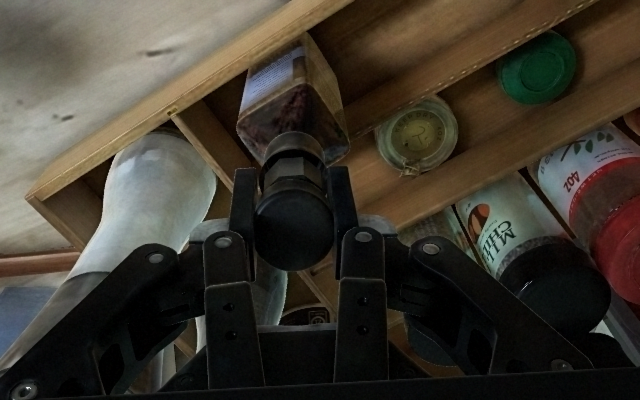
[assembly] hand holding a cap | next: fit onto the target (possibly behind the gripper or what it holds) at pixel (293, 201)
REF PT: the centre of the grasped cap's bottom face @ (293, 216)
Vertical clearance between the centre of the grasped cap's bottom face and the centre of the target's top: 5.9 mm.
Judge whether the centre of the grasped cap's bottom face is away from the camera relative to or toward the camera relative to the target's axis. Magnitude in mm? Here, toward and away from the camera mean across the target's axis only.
2.6 mm away

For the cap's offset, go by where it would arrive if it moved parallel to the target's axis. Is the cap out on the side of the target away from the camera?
Yes

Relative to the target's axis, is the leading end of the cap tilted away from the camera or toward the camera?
Away
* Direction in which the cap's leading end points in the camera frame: [-0.06, -0.25, 0.97]
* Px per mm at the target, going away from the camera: 2.4
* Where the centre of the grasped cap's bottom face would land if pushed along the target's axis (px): (293, 207)
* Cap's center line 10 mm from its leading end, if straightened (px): (293, 232)
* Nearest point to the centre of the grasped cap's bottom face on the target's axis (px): (293, 210)
